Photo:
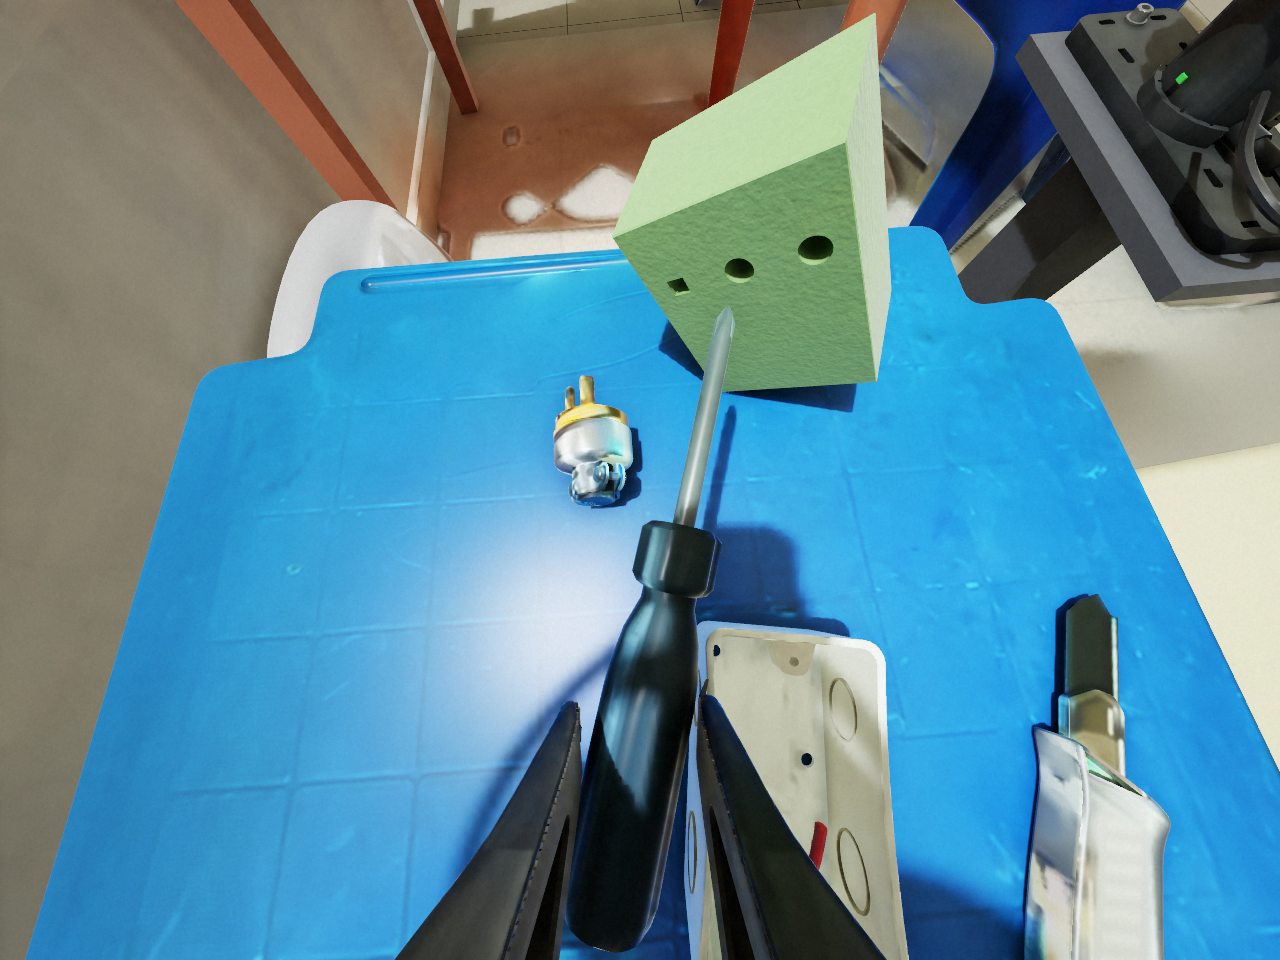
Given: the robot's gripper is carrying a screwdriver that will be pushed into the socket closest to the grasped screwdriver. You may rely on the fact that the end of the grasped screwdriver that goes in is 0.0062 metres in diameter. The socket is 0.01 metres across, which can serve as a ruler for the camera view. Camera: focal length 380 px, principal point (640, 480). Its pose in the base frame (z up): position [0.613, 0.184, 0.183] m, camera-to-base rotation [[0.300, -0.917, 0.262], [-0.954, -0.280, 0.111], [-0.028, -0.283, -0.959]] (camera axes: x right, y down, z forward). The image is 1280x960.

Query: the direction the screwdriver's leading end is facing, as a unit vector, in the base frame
[0.99, 0.08, 0.09]

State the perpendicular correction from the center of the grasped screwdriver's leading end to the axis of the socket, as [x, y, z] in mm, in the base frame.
[0.0, 0.2, -7.2]

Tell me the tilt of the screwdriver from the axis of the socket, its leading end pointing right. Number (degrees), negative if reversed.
-5

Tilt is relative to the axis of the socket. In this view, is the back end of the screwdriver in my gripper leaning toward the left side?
No

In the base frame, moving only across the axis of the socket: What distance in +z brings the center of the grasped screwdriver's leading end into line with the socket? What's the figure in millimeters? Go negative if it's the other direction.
-7.2

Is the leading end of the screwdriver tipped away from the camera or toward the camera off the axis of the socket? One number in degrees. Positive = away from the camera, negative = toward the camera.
-5

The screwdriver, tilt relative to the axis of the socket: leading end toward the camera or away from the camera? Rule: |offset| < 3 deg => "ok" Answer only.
toward

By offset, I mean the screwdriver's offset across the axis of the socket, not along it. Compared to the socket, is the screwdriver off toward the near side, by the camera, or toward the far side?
Toward the near side, 7.2 mm.

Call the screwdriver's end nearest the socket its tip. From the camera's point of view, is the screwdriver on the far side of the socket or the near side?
The near side

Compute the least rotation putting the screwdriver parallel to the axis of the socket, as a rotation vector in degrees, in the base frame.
[0, 5, -4]

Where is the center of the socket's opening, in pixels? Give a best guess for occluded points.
(739, 271)

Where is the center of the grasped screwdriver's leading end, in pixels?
(728, 307)

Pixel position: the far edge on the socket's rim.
(735, 282)

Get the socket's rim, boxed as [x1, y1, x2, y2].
[724, 258, 754, 282]

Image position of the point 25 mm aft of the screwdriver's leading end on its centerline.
(713, 381)

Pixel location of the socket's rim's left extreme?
(724, 267)

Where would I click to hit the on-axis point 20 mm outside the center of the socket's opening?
(724, 318)

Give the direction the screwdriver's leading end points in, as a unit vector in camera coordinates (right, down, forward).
[0.22, -0.96, 0.18]

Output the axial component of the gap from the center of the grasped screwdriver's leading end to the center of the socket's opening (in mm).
21.8

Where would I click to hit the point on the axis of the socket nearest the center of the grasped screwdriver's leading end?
(723, 323)

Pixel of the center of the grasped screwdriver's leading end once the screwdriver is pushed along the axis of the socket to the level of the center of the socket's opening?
(744, 253)

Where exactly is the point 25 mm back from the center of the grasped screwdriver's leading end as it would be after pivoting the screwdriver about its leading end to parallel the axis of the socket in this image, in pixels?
(707, 376)
